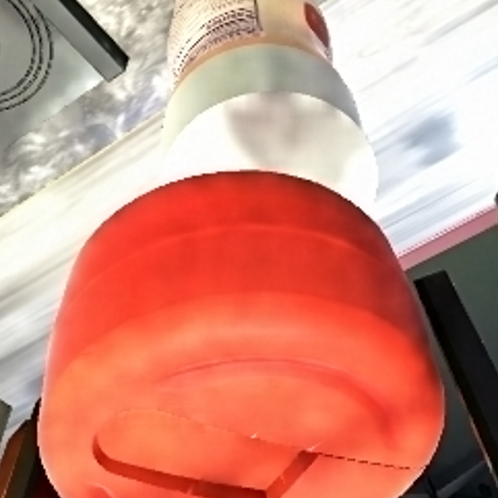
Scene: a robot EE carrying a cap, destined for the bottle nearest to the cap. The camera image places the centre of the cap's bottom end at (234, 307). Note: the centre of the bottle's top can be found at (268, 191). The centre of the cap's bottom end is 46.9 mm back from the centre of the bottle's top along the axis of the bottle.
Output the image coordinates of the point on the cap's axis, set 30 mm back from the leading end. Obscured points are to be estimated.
(242, 449)
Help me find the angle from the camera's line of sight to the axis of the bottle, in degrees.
39°
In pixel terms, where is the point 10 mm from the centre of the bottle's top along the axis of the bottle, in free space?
(271, 213)
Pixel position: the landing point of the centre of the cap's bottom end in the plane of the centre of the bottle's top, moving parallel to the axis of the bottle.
(230, 175)
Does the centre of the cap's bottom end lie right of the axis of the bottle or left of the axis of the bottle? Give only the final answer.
Left
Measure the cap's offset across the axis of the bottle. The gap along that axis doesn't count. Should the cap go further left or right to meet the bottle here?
right
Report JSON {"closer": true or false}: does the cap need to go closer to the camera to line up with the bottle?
{"closer": false}
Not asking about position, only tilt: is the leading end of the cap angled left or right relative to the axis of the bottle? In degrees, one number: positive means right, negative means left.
-1
